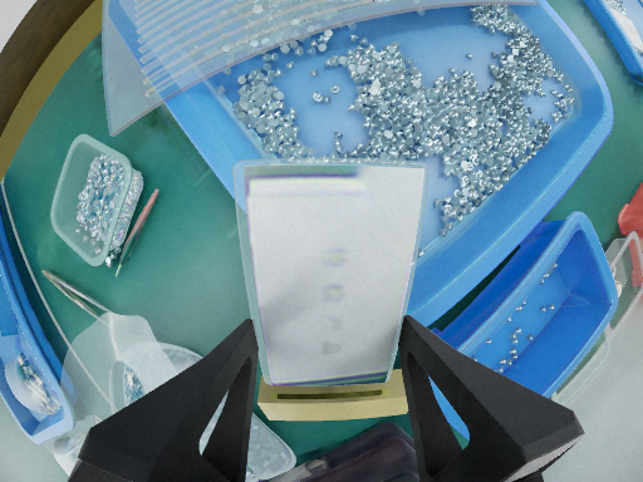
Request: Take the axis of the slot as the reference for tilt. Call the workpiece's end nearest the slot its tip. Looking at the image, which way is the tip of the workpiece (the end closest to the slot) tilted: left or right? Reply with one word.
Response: left
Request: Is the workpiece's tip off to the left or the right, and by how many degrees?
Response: The left, 6°
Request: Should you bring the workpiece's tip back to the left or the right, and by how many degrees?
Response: The right, 6°
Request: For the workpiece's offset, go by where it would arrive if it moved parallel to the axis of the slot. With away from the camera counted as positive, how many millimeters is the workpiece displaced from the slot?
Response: -6.7 mm
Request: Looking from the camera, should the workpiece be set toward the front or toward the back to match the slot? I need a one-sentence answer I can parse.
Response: It should be set toward the back.
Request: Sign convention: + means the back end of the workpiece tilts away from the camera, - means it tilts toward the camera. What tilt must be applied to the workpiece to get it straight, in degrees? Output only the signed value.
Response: -9
